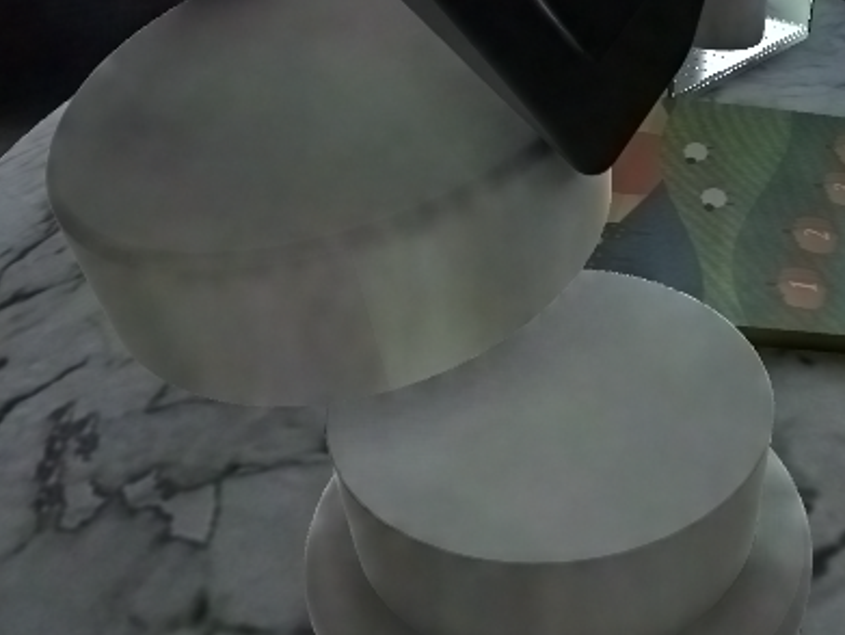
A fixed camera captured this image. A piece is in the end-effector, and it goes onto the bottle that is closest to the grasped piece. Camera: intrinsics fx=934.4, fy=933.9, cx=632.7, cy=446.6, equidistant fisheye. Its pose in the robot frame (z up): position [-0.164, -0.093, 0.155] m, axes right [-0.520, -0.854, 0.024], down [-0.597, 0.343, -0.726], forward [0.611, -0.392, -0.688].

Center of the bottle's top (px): (549, 388)
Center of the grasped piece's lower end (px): (349, 203)
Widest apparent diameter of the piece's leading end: 520 px
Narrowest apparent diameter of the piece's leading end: 327 px
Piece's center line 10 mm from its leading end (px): (325, 111)
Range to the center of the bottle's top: 8.3 cm
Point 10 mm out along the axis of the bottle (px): (545, 295)
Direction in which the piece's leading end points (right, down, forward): [-0.01, 0.57, 0.82]
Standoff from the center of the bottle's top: 14.6 mm
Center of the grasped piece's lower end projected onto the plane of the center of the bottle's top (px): (372, 334)
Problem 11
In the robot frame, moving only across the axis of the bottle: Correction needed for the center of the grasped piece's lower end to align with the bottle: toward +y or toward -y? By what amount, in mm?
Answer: -y, 11.2 mm
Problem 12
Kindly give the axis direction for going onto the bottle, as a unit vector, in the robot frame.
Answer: [0.00, 0.00, -1.00]
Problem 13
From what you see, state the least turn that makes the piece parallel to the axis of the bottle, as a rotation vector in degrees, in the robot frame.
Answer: [7, 9, 0]
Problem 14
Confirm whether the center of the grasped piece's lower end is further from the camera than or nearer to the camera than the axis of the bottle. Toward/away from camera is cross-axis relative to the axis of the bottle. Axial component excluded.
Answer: Further
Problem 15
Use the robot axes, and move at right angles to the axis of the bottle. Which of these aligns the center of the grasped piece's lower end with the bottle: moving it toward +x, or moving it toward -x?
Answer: -x
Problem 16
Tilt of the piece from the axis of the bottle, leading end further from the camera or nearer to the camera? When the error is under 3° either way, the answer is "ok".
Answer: Further
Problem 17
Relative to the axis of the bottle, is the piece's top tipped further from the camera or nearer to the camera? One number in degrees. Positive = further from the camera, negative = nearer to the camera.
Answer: -11.2
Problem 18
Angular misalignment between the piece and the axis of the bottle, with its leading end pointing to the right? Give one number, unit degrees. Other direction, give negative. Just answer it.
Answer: +3.6
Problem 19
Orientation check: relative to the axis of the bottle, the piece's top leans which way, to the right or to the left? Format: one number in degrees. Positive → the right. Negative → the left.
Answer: -3.6
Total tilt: 11.7°
